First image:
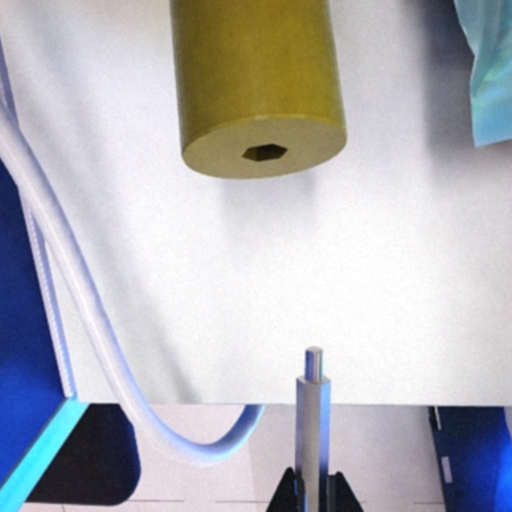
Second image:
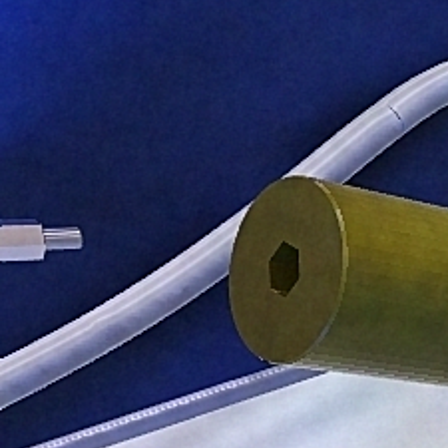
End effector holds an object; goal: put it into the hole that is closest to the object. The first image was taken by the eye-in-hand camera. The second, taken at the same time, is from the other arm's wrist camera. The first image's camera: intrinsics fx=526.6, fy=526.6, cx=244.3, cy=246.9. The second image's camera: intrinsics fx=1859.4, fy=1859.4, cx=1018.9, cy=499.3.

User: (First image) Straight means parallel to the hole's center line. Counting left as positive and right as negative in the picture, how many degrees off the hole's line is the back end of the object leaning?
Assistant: 7°
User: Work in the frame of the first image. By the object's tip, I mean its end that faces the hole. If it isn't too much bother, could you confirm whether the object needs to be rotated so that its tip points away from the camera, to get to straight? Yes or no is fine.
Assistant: Yes
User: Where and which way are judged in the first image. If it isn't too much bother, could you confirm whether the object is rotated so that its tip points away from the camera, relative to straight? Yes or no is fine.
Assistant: No
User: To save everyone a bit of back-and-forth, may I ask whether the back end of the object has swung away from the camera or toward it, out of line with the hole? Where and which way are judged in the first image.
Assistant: Away
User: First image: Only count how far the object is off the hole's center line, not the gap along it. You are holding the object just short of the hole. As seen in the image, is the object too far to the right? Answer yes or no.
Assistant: Yes
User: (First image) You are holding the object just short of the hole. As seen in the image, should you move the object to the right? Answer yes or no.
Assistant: No
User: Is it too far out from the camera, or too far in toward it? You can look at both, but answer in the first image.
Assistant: Too far in toward the camera, 1 mm.
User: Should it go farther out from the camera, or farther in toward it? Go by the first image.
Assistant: Farther out from the camera, 1 mm.
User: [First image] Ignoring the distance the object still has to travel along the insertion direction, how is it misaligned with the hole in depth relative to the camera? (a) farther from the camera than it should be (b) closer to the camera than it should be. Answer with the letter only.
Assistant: b
